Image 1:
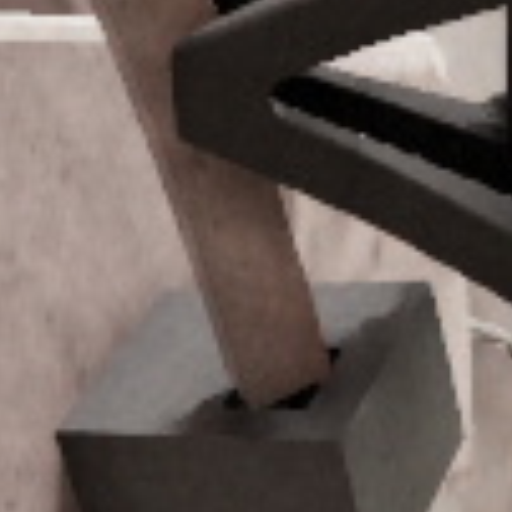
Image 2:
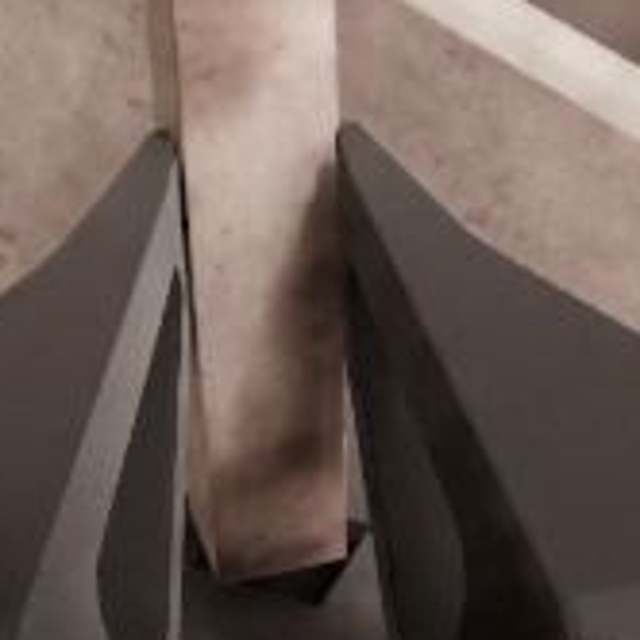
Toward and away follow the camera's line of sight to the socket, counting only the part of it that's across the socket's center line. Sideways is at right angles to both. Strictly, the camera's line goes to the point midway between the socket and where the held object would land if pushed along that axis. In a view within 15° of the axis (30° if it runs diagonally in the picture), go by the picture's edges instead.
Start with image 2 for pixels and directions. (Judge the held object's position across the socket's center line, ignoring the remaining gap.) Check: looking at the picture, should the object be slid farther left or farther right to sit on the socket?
Farther right

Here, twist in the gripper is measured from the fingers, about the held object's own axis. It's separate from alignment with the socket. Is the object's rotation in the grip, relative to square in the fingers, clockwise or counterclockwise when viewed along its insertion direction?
Counterclockwise

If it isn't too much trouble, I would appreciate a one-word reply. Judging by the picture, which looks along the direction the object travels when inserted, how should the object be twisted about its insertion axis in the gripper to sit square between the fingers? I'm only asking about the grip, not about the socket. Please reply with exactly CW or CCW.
CW
